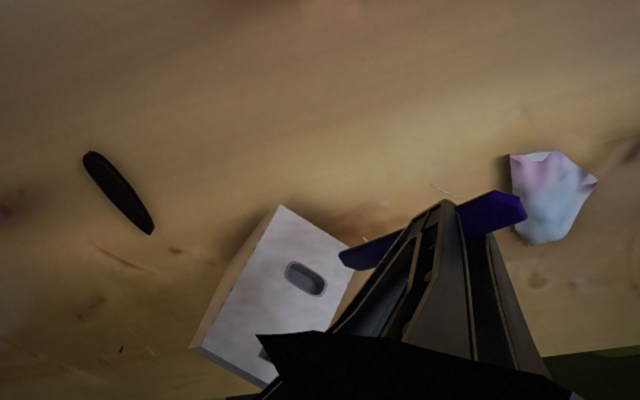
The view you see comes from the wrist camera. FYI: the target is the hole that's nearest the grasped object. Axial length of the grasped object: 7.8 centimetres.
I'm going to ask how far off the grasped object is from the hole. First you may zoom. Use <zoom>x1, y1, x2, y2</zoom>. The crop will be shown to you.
<zoom>240, 170, 400, 330</zoom>
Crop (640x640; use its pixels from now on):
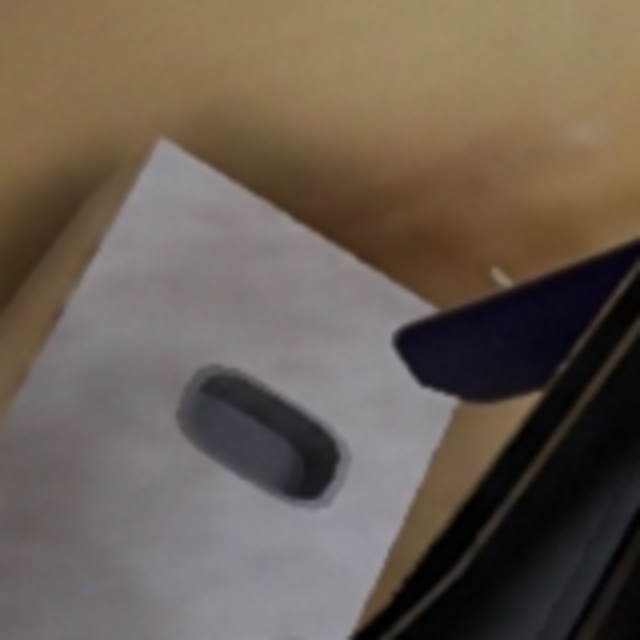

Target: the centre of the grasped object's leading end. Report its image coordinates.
[429, 372]

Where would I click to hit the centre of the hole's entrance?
[264, 437]

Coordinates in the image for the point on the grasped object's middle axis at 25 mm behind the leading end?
[588, 317]

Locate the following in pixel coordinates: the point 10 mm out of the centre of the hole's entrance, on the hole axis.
[300, 421]

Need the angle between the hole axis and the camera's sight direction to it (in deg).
22°

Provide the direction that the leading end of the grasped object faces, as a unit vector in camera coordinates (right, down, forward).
[-0.44, 0.27, 0.85]

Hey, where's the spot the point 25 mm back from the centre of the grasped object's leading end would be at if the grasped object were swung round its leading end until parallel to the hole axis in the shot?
[564, 314]

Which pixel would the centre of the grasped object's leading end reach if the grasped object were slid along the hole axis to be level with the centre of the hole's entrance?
[290, 432]

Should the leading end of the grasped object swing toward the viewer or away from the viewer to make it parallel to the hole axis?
away

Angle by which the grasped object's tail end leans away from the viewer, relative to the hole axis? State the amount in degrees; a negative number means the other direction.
4

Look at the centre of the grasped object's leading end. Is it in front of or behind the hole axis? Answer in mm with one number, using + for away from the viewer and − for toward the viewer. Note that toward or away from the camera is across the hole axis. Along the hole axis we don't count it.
2.8

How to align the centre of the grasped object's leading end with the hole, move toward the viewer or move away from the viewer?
toward
